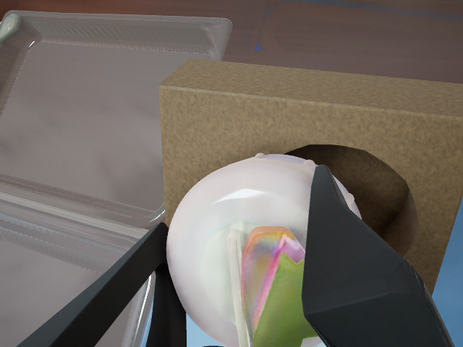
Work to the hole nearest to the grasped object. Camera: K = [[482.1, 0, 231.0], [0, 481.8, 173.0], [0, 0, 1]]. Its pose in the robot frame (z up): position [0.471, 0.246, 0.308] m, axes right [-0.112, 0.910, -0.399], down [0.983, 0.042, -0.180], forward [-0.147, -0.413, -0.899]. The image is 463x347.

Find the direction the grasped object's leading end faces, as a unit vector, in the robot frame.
[-0.33, -0.10, -0.94]
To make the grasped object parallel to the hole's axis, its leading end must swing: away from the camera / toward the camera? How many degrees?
Toward, 18 deg
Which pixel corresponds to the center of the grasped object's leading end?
(277, 238)
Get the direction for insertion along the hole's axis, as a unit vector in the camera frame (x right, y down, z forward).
[0.23, -0.47, 0.85]
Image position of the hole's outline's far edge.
(313, 284)
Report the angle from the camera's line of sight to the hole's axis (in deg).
34 deg
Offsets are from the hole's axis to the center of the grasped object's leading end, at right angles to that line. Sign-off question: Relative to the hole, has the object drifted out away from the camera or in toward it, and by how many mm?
Out away from the camera, 3.1 mm
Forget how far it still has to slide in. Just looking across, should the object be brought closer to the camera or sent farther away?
closer
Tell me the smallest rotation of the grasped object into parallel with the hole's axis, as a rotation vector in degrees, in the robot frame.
[-4, 19, 0]
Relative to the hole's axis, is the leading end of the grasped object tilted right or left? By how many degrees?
Right, 8 deg
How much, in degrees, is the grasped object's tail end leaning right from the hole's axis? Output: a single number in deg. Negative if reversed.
-8
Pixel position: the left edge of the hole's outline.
(244, 204)
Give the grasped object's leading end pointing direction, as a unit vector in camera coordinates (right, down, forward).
[0.32, -0.16, 0.93]
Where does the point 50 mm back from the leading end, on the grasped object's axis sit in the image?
(237, 285)
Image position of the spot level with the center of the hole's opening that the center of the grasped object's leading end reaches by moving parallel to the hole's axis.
(282, 218)
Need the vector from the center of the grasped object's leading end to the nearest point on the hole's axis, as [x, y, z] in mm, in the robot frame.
[-0.8, 18.0, -3.1]
